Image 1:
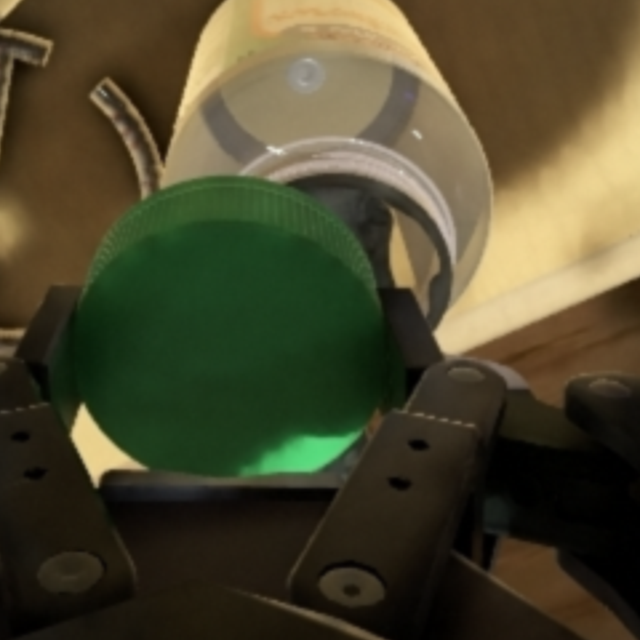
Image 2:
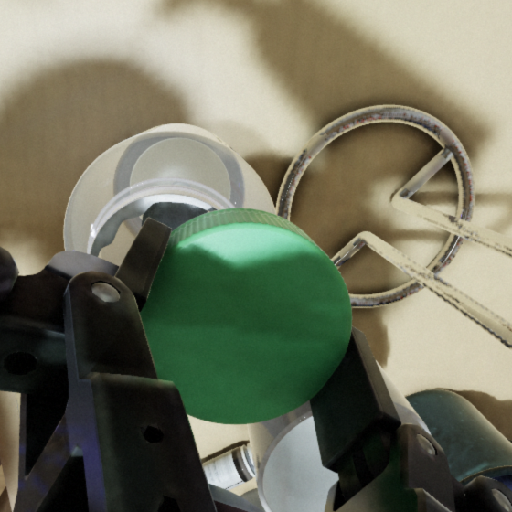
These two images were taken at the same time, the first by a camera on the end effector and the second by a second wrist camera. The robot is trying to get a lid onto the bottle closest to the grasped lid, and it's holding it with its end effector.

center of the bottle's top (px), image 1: (333, 281)
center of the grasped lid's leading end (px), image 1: (230, 307)
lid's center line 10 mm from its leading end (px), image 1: (229, 336)
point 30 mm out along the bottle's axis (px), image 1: (344, 367)
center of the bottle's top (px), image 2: (171, 274)
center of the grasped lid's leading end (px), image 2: (237, 305)
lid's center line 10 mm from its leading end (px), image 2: (240, 319)
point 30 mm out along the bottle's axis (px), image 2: (166, 317)
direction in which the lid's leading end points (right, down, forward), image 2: [-0.10, -0.35, 0.93]
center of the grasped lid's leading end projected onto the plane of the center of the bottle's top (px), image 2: (234, 296)
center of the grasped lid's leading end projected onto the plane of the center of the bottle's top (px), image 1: (231, 291)

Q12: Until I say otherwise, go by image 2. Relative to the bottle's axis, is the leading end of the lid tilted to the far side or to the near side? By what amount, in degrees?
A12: far side, 1 degree

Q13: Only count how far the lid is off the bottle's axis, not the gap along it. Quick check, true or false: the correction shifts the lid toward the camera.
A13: True

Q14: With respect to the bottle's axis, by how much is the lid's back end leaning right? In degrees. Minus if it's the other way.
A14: 0
